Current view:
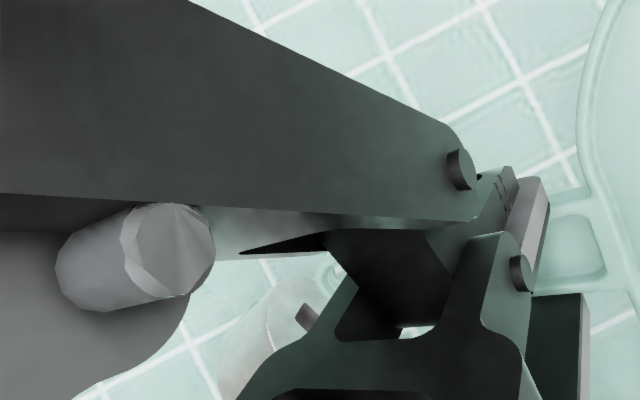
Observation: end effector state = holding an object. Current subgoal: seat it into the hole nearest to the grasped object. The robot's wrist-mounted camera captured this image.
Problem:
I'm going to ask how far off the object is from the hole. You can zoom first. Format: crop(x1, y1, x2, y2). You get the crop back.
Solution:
crop(200, 200, 380, 380)
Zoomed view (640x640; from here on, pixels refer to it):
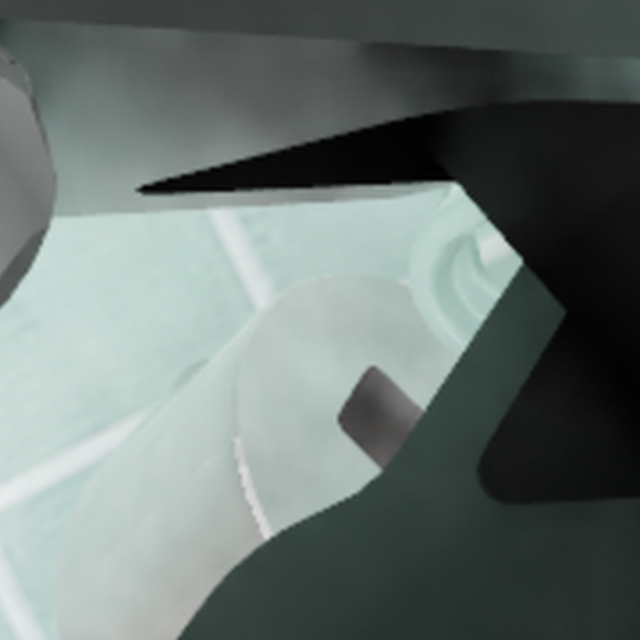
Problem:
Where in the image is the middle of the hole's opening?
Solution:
(436, 472)
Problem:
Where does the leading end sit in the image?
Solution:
(434, 289)
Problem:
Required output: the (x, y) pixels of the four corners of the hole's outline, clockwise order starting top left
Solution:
(372, 360), (537, 523), (504, 592), (330, 418)
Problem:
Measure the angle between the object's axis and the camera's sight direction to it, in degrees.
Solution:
50
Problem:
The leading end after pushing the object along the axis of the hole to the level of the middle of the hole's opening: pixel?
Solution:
(356, 360)
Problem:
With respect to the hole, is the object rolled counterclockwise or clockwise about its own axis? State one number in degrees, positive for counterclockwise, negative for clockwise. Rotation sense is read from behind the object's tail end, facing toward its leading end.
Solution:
0
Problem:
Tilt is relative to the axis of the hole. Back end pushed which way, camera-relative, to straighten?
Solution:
Away from the camera.
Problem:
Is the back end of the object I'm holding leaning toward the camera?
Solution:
Yes.
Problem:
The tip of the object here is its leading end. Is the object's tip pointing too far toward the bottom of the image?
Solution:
No
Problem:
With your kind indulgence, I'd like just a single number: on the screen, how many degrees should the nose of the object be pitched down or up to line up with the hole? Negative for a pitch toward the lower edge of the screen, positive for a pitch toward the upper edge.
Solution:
-25°
